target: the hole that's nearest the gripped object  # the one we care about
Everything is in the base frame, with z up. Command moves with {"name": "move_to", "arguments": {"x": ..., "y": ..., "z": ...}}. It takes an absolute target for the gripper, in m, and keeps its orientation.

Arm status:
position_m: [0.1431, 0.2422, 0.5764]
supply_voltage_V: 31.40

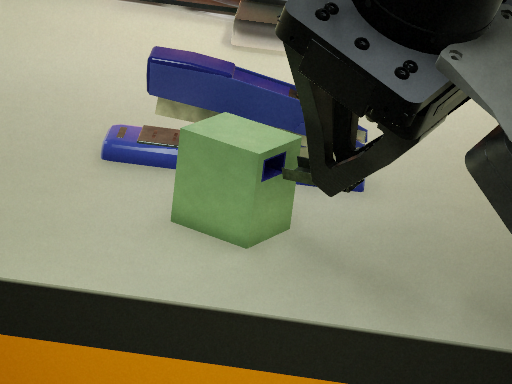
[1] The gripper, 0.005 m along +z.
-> {"name": "move_to", "arguments": {"x": 0.1431, "y": 0.2422, "z": 0.5814}}
